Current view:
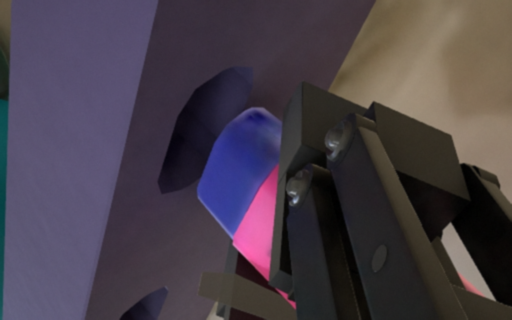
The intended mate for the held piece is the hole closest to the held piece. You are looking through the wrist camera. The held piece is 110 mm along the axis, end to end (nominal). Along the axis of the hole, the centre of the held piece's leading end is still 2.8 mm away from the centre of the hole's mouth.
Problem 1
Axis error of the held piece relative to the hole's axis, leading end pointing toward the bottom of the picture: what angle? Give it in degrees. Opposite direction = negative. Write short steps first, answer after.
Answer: Leading end at [229, 154]
10 mm back along its center line: [267, 191]
If it were straight, that would be at [266, 191]
The difference has a component of 0.2 px toward the top of the picture
At about 5.63 px/mm, that's 0.2 / 5.63 = 0.0 mm
Its rear end leans asin(0.0 / 10) = 0° that way
Answer: 0
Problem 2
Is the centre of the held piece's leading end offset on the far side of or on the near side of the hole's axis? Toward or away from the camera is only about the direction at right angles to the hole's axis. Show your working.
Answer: Leading end at [229, 154], hole at [205, 133]
Gap along the axis ≈ 2.8 mm
Pushed straight in, it lands at [219, 144]
Its miss has a component of 17.6 px to the far side
Scale that way ≈ 2.26 px/mm
Offset = 17.6 / 2.26 = 7.8 mm
Answer: Far side
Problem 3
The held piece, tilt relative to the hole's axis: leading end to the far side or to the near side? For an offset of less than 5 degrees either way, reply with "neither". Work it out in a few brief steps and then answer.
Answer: If it were straight, the held piece would be seen about 68° from end-on
It's seen about 69° from end-on
Its rear end leans 69 - 68 = 1° to the far side, so its leading end points to the near side
Answer: neither
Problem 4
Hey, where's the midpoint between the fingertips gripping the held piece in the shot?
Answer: [295, 185]
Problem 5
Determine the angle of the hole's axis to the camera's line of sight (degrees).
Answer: 65 degrees
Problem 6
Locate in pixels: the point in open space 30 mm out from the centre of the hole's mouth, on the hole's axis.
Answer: [331, 258]
